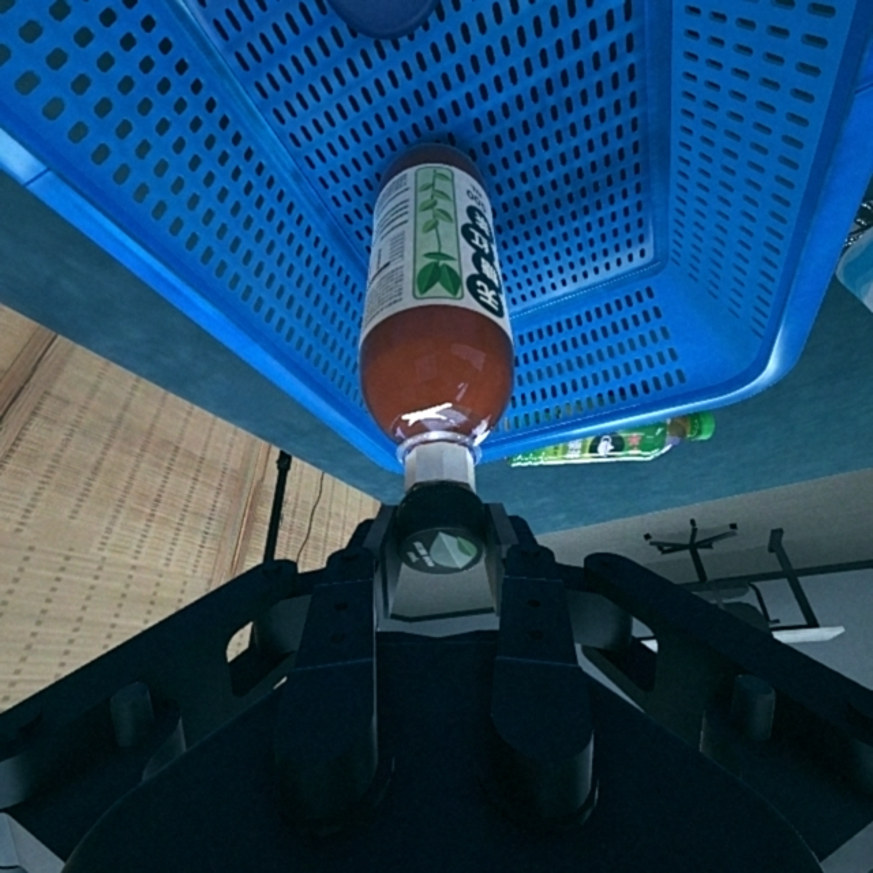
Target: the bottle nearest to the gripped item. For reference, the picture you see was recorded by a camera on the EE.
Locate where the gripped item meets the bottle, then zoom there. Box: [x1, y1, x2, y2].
[380, 450, 530, 600]
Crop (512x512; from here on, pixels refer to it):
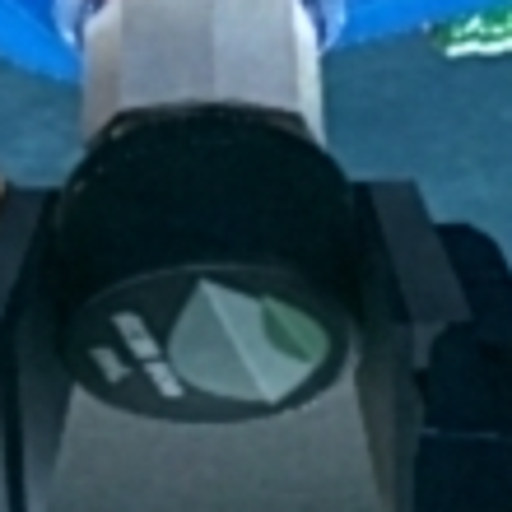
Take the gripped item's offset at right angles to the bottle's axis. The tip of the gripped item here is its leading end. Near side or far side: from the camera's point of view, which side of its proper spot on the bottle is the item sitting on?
Far side
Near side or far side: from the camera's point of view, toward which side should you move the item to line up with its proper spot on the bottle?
Near side
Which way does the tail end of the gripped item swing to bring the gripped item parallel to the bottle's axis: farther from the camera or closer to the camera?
Farther
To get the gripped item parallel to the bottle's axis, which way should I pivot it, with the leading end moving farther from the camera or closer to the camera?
Closer
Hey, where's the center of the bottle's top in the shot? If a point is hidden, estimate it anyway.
(203, 149)
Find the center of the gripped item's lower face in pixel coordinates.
(206, 208)
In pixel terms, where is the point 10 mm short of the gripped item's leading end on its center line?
(208, 290)
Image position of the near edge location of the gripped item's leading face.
(203, 111)
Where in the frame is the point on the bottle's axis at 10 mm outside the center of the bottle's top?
(206, 241)
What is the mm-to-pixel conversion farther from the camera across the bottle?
3.9
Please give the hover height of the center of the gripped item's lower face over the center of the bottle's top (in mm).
5.3
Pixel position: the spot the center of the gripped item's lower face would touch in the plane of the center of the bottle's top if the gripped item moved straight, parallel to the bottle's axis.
(205, 161)
